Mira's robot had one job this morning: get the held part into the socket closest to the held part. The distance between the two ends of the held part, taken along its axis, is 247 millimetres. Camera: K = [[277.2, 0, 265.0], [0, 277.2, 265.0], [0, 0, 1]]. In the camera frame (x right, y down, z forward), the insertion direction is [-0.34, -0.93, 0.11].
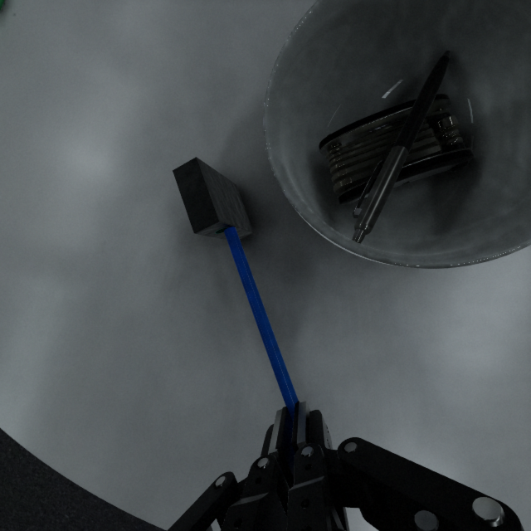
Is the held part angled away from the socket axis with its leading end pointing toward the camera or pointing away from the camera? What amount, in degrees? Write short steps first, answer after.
If it were straight, the held part would be seen about 74° from end-on
It's seen about 70° from end-on
Its tail end leans 74 - 70 = 4° toward the camera, so its leading end points away from the camera
Final answer: 4 deg away
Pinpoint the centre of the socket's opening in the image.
[222, 230]
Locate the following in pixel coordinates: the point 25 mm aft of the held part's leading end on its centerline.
[242, 264]
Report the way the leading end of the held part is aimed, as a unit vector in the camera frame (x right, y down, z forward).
[-0.35, -0.92, 0.19]
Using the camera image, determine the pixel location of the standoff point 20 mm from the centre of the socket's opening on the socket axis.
[232, 259]
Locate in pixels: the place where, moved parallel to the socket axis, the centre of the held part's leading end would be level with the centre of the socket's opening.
[229, 228]
